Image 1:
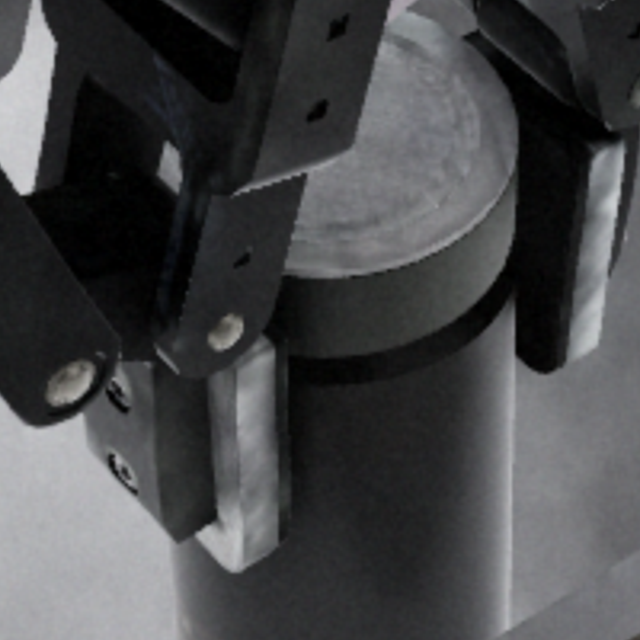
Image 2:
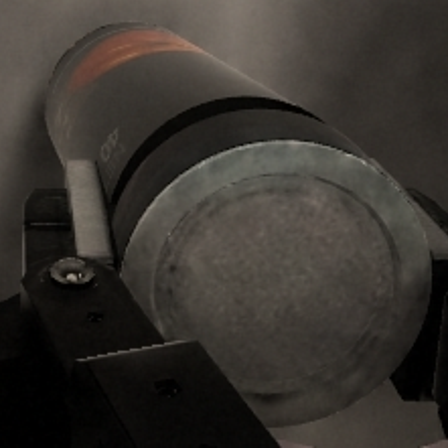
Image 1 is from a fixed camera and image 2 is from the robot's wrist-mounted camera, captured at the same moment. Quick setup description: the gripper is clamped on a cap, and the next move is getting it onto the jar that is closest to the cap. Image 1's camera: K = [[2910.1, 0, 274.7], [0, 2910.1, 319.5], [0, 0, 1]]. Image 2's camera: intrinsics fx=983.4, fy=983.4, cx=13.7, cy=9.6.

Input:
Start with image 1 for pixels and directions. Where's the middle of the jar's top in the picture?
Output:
x=329, y=260
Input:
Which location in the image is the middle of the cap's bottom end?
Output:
x=323, y=214
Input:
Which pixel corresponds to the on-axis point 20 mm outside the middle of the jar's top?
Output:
x=323, y=111
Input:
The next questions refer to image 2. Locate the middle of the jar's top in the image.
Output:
x=241, y=230
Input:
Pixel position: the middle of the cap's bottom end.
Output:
x=251, y=245
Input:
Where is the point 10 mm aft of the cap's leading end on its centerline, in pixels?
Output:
x=270, y=280
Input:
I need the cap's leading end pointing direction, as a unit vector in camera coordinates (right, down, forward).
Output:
[-0.01, -0.22, 0.97]
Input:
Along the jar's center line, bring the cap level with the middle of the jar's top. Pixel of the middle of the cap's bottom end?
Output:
x=238, y=230
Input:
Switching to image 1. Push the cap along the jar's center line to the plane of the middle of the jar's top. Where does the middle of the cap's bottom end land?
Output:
x=325, y=261
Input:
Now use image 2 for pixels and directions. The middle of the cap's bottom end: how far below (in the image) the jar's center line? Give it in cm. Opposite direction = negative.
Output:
-0.01
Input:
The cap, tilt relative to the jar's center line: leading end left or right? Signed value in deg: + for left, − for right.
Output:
-3
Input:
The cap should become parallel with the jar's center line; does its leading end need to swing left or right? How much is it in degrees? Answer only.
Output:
3° left
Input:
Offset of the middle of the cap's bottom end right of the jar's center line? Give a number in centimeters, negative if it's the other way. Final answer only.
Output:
-0.04
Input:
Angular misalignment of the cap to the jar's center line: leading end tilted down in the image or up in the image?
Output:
Up
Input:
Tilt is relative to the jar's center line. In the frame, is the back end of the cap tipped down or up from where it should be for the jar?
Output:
down
